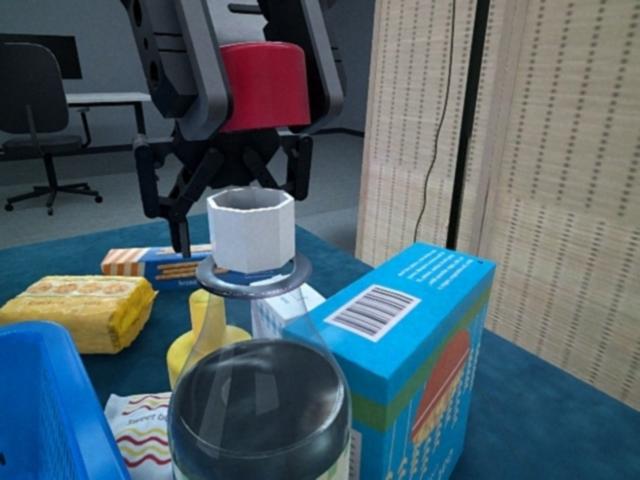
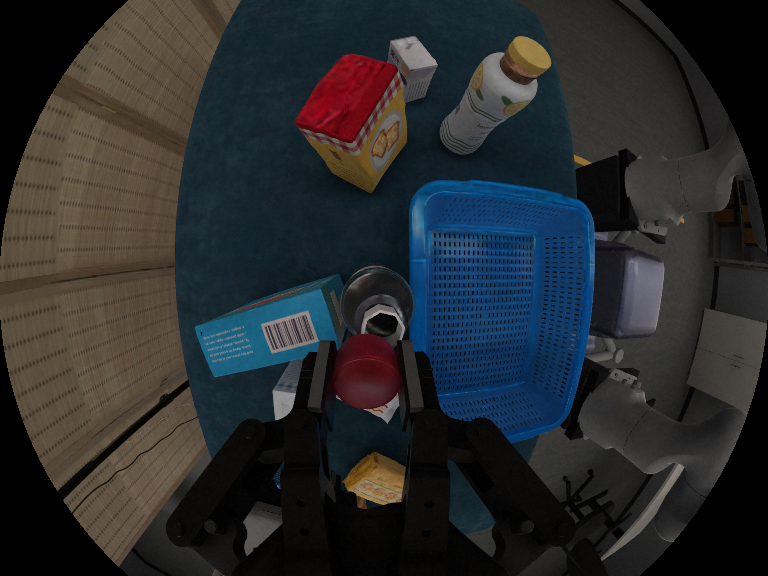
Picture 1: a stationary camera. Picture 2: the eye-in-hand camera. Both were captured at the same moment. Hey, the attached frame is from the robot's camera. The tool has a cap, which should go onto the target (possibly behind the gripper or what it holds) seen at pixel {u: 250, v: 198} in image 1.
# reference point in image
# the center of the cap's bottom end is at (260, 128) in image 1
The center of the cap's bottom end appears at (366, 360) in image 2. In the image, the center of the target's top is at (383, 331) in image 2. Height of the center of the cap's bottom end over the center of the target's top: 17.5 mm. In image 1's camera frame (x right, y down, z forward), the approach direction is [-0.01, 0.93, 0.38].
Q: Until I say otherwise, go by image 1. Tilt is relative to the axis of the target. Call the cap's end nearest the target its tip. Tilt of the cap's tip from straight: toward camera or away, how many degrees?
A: Toward, 8°
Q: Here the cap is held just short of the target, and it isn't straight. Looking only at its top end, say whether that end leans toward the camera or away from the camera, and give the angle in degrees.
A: Away from the camera, 8°
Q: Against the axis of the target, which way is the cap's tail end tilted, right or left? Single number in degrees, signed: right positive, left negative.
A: -4
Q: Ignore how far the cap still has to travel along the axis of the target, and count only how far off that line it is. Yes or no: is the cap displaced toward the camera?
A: No
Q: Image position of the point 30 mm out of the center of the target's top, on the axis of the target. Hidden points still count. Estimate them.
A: (244, 84)
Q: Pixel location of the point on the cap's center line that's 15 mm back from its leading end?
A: (254, 73)
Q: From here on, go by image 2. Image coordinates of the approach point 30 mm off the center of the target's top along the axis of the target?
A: (387, 350)
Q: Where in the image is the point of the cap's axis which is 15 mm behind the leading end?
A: (366, 378)
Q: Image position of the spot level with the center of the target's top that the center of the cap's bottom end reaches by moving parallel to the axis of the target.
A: (366, 348)
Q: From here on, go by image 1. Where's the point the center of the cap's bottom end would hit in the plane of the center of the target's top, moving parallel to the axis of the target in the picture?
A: (262, 186)
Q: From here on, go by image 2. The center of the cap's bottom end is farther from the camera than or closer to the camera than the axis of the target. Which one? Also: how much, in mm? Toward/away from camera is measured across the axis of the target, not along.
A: 8.7 mm farther
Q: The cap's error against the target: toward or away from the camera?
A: Away
